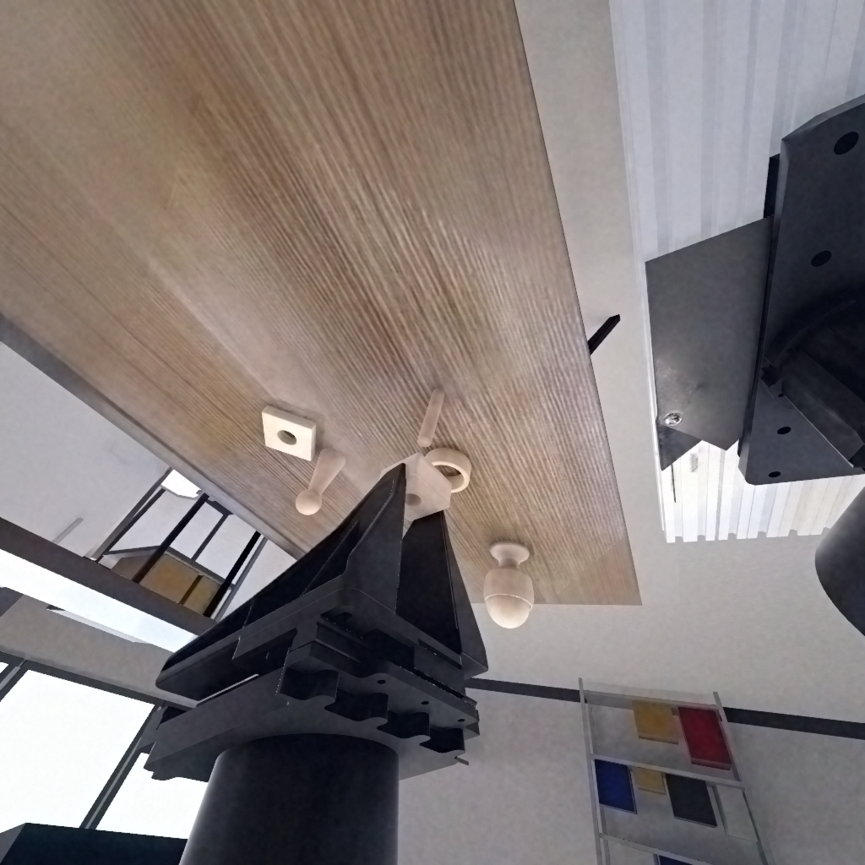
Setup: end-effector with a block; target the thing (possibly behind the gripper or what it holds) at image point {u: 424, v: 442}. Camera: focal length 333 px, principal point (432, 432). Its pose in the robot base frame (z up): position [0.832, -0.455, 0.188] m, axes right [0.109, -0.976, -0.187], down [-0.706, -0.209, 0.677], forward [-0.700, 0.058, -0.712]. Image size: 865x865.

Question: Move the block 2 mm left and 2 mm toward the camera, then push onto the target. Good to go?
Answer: Not yet. Swing the block's rear end 3 degrees left and 3 degrees away from the camera, pivoting on its leading end. Then make that move, and guide it straight on.
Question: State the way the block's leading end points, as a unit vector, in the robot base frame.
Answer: [-0.05, 0.05, -1.00]
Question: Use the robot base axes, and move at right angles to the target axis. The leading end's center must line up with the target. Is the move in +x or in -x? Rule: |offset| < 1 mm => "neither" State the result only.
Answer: +x
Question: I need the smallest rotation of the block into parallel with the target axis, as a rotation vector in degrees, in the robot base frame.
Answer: [-3, -3, 0]
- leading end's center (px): (417, 477)
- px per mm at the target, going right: 1.7
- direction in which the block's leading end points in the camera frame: [0.13, -0.65, 0.75]
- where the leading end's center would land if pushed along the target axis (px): (426, 445)
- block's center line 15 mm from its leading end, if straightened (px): (410, 499)
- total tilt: 4 degrees
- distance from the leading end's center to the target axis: 3 mm
